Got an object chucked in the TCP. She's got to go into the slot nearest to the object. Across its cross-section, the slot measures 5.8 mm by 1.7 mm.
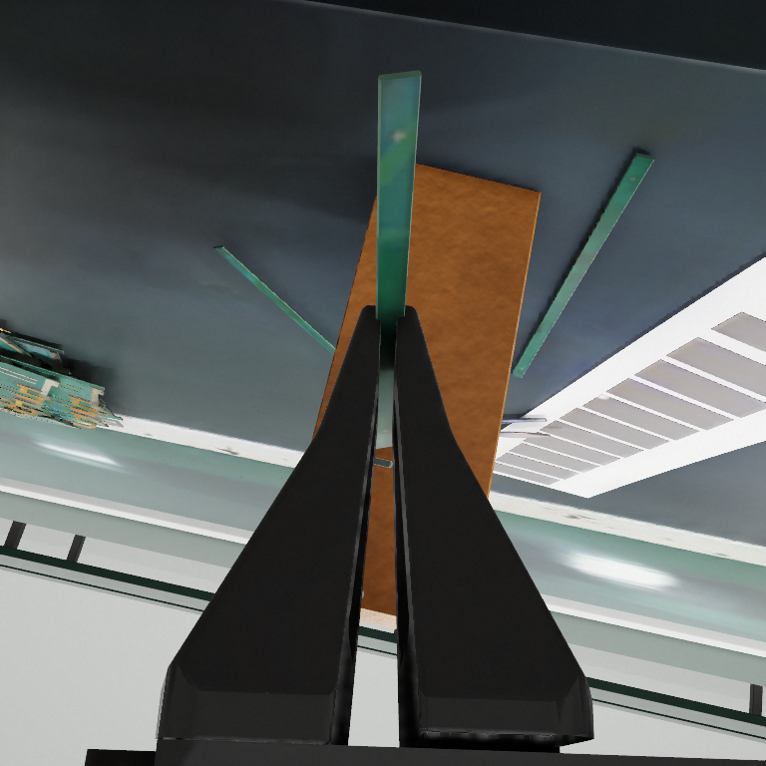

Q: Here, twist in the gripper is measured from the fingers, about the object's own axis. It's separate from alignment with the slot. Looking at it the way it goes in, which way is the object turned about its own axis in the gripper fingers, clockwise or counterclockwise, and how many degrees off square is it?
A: 13° counterclockwise
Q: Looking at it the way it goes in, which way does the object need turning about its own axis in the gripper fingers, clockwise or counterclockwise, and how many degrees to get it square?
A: 13° clockwise
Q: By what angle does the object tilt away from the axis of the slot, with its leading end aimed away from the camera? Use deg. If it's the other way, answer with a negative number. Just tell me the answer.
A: -7
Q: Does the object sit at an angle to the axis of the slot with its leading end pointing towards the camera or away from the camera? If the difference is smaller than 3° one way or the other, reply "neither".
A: Towards
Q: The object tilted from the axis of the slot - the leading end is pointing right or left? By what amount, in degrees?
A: Right, 6°
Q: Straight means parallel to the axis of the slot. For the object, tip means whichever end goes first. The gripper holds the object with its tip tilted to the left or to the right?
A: The tip is tilted to the right.
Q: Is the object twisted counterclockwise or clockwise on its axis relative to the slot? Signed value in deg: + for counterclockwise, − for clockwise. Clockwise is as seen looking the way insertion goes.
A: 23
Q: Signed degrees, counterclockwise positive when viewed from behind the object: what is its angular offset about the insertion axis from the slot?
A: +23
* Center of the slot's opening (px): (380, 462)
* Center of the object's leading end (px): (384, 445)
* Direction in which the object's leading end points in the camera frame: [-0.01, 0.47, 0.88]
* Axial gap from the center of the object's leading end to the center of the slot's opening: 16 mm
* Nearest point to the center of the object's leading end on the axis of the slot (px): (385, 445)
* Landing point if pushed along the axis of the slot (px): (379, 462)
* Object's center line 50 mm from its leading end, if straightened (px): (407, 370)
